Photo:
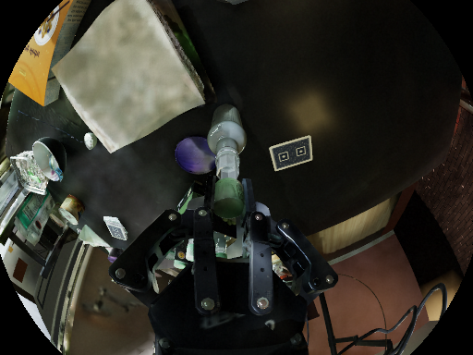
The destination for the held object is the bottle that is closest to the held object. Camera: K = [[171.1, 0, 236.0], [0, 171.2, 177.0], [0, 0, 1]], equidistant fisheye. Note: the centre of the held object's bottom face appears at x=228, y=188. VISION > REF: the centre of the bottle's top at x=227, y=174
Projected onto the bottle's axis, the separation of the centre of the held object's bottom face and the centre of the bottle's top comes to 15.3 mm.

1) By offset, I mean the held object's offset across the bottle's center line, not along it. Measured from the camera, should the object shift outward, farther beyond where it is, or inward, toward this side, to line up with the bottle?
Inward
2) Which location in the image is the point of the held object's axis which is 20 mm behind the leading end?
x=228, y=206
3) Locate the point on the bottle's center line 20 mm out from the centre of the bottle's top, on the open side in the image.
x=228, y=189
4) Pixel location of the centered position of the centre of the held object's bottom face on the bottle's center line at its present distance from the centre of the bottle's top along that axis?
x=228, y=185
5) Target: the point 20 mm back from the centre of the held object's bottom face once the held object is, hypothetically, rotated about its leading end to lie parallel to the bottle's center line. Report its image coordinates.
x=228, y=206
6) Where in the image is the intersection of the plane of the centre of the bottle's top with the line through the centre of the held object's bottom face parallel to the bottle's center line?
x=227, y=177
